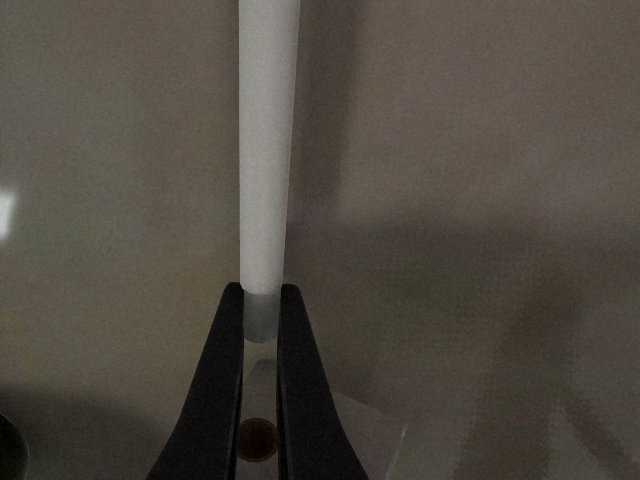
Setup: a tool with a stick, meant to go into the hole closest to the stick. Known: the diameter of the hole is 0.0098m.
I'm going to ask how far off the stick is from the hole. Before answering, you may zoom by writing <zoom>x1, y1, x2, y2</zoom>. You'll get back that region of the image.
<zoom>60, 120, 420, 480</zoom>
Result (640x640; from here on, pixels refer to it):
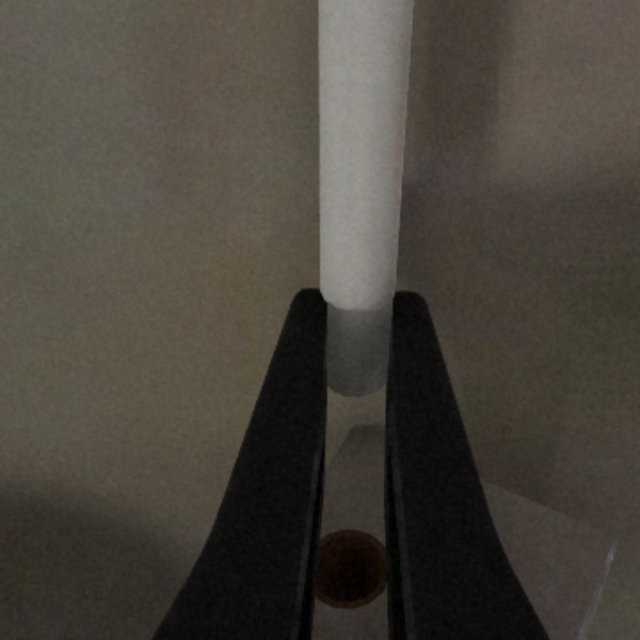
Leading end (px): (355, 373)
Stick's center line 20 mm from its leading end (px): (359, 251)

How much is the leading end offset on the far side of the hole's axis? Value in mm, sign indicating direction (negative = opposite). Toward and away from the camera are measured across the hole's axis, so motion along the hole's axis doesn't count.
3.2
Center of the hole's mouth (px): (347, 568)
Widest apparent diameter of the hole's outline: 73 px
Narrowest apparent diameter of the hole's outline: 66 px

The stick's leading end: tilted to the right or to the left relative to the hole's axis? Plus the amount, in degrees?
1 degree left
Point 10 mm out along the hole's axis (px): (348, 529)
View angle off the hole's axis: 29 degrees
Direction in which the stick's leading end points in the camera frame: [-0.08, 0.72, 0.69]
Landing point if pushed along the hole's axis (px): (353, 546)
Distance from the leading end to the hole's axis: 3.3 mm
